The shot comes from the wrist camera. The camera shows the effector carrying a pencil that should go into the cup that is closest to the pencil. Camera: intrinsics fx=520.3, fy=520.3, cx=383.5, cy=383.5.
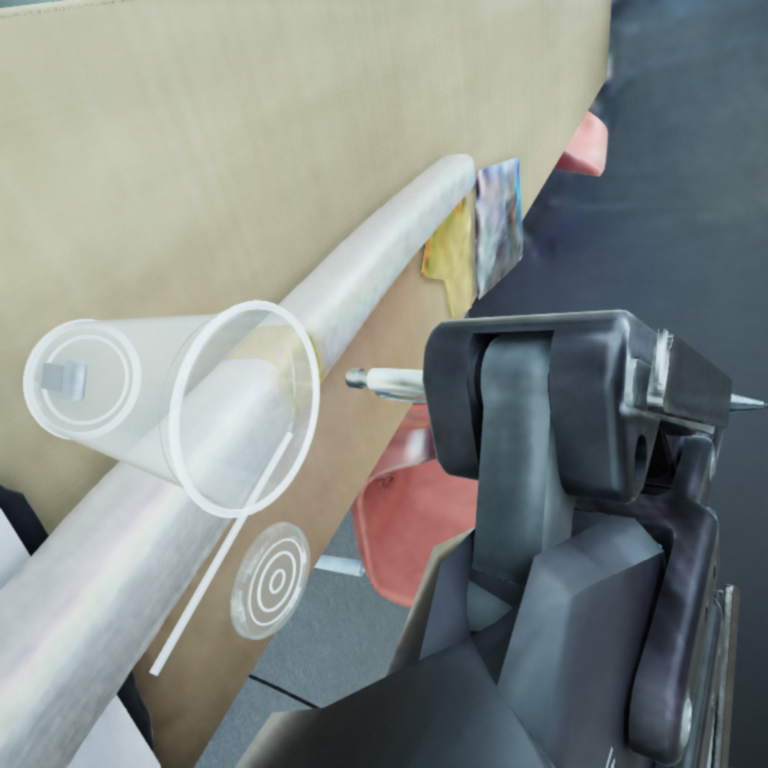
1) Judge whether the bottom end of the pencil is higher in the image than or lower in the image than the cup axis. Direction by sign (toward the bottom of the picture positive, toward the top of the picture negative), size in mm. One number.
-19
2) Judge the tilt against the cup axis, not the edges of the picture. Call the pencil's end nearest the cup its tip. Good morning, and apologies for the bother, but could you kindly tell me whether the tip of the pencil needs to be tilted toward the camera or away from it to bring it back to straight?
Toward
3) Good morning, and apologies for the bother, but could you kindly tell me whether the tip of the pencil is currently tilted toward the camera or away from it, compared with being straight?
Away
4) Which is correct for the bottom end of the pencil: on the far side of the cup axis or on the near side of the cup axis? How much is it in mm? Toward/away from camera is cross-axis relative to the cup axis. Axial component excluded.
far side, 8 mm
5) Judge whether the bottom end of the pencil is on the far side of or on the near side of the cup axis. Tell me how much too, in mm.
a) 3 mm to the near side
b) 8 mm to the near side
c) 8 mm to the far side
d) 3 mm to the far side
c
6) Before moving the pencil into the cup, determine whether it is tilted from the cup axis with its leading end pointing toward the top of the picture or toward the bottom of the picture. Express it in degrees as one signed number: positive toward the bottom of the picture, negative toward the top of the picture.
+3
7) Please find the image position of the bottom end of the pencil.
(350, 378)
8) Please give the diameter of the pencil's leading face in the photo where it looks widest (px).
20 px
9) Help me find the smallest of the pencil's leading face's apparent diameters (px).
13 px
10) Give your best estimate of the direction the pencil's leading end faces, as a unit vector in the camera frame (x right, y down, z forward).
[-0.82, -0.05, 0.57]
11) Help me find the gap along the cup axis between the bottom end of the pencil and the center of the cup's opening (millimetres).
37 mm
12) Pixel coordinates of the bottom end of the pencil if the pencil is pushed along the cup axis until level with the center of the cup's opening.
(279, 368)
